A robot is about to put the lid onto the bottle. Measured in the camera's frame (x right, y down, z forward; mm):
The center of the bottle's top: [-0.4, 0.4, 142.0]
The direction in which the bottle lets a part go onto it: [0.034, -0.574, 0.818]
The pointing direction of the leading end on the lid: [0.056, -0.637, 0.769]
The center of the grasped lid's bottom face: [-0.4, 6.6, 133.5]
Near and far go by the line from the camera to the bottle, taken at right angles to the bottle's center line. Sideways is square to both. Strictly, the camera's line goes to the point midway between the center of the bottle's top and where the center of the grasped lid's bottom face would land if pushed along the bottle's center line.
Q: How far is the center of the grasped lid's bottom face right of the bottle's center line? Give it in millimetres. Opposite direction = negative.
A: 0.4
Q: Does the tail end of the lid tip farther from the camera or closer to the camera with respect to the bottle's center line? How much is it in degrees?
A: 5 deg farther
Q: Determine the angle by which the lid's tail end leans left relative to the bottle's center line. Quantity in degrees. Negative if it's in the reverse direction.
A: 1
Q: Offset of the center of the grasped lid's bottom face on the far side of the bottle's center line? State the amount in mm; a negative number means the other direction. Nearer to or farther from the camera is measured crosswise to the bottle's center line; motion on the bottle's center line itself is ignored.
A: 0.2
